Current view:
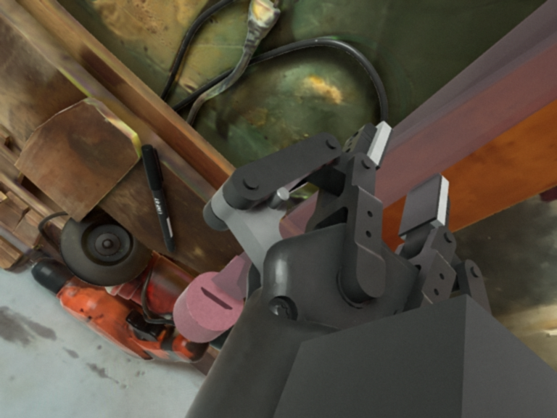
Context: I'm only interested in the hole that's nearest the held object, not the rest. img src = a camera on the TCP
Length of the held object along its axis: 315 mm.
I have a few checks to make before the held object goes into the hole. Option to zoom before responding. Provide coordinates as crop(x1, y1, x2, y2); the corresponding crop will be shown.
crop(170, 250, 270, 350)
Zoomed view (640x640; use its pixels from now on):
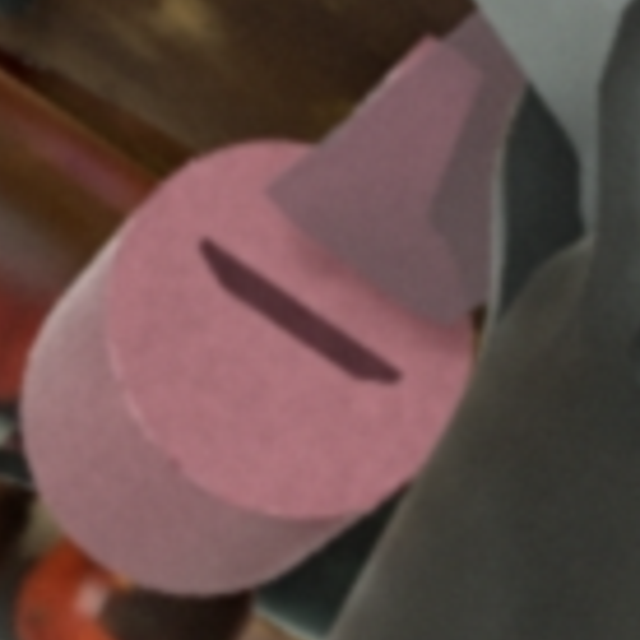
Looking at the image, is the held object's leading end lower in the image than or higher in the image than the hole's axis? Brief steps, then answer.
Leading end at [353, 261], hole at [297, 319]
Gap along the axis ≈ 21.0 mm
Pushed straight in, it lands at [302, 309]
Its miss has a component of 11.2 px up in the image
Scale that way ≈ 6.12 px/mm
Offset = 11.2 / 6.12 = 1.8 mm
So: Higher
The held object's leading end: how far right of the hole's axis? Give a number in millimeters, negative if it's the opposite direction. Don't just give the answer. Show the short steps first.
Leading end at [353, 261], hole at [297, 319]
Gap along the axis ≈ 21.0 mm
Pushed straight in, it lands at [302, 309]
Its miss has a component of 3.9 px right
Scale that way ≈ 6.13 px/mm
Offset = 3.9 / 6.13 = 0.6 mm
So: 0.6
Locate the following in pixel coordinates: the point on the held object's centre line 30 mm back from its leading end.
[445, 194]
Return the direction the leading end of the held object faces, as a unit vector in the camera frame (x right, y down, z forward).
[-0.54, 0.47, 0.70]
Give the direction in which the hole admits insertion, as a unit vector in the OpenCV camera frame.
[-0.49, 0.52, 0.70]
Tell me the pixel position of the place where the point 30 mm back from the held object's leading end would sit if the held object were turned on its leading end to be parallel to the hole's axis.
[435, 185]
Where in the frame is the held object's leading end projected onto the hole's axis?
[348, 271]
